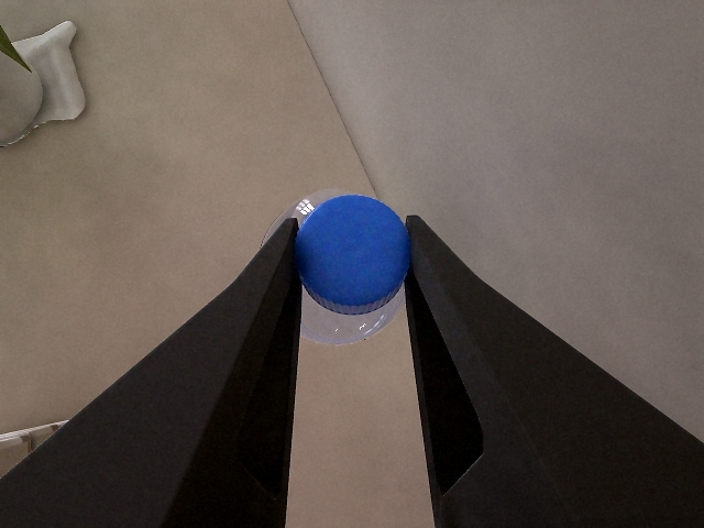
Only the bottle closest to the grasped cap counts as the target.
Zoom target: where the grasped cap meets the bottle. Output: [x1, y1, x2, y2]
[260, 100, 530, 370]
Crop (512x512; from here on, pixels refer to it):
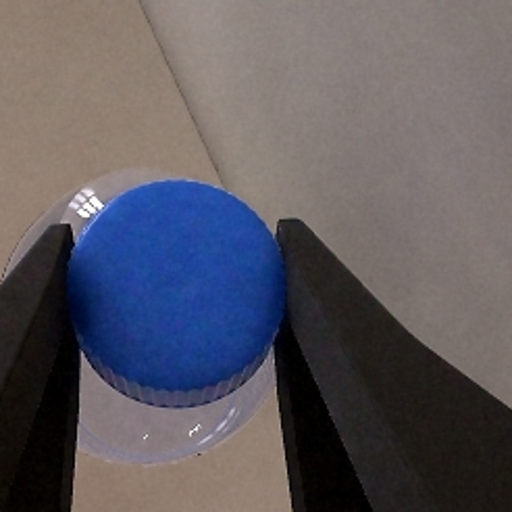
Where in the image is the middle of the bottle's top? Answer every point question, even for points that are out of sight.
(138,244)
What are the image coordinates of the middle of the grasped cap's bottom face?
(175,306)
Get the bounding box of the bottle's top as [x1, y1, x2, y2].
[56, 167, 221, 325]
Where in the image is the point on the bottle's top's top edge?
(139,166)
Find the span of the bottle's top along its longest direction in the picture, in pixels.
165 px
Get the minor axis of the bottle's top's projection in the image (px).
156 px
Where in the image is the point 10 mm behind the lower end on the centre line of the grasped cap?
(176,285)
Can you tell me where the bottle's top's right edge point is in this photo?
(221,245)
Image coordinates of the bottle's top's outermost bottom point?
(137,326)
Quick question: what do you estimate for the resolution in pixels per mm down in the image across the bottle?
6.2
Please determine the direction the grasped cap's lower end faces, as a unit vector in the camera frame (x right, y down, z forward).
[-0.01, 0.27, 0.96]
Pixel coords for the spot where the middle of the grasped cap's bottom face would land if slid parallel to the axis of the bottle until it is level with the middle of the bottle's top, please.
(174,315)
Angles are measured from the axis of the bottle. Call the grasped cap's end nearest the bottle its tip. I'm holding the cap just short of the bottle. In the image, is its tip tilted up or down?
Down
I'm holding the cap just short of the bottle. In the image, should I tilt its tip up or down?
Up
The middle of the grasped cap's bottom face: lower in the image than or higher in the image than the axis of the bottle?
Lower
